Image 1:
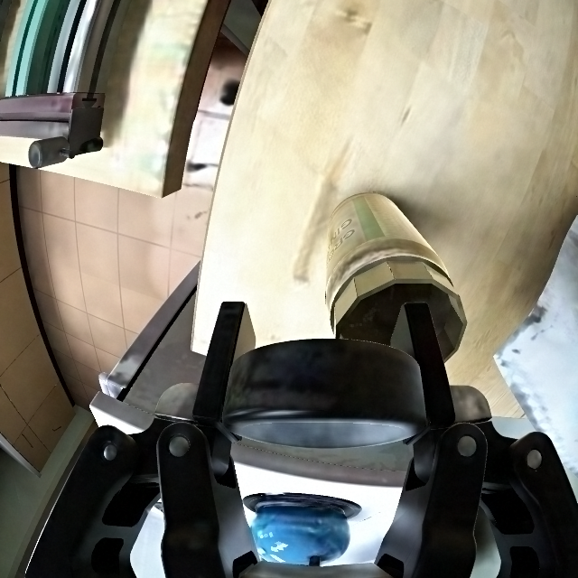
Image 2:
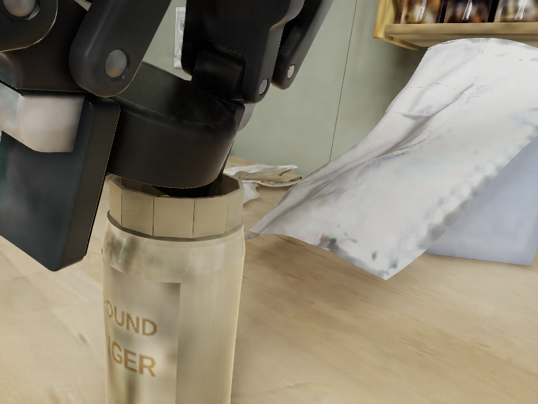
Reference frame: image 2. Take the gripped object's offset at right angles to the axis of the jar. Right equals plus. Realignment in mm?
14 mm
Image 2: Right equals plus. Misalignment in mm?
-14 mm
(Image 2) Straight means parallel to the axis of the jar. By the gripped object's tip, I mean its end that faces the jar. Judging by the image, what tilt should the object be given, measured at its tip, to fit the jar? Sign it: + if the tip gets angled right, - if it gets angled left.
16°
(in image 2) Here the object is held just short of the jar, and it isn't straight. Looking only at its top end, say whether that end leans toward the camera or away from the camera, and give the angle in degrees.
Toward the camera, 12°
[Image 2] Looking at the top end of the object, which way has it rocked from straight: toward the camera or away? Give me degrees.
Toward the camera, 12°
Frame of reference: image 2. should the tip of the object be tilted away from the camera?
no
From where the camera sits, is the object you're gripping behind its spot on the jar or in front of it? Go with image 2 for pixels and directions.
In front
